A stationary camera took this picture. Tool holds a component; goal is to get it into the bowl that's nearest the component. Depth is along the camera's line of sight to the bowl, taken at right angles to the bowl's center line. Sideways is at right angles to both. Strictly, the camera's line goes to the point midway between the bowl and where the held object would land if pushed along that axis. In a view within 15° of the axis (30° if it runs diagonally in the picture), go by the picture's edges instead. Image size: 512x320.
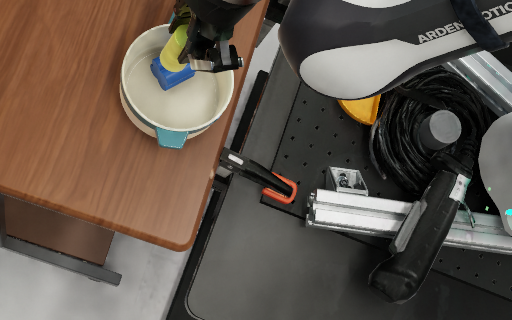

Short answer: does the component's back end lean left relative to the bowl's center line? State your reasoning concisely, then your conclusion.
Leading end at (173,59)
30 mm back along its center line: (181,48)
If it were straight, that would be at (177,49)
The difference has a component of 2.6 px right
At about 0.96 px/mm, that's 2.6 / 0.96 = 2.7 mm
Its back end leans asin(2.7 / 30) = 5° that way, so its leading end points left
Answer: No
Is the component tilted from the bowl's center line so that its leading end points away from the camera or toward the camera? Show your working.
If it were straight, the component would be seen about 22° from end-on
It's seen about 30° from end-on
Its back end leans 30 - 22 = 8° away from the camera, so its leading end points toward the camera
Answer: Toward
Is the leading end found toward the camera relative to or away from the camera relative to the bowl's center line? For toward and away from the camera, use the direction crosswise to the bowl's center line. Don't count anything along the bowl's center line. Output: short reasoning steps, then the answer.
Leading end at (173,59), bowl at (178,76)
Gap along the axis ≈ 16.8 mm
Pushed straight in, it lands at (170,64)
Its miss has a component of 6.9 px away from the camera
Scale that way ≈ 0.85 px/mm
Offset = 6.9 / 0.85 = 8.1 mm
Answer: Away
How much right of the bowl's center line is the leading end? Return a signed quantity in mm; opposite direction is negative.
-13.5
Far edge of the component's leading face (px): (178,48)
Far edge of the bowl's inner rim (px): (199,31)
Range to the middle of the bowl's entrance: 98.9 cm
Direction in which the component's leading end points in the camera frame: [-0.37, 0.30, 0.88]
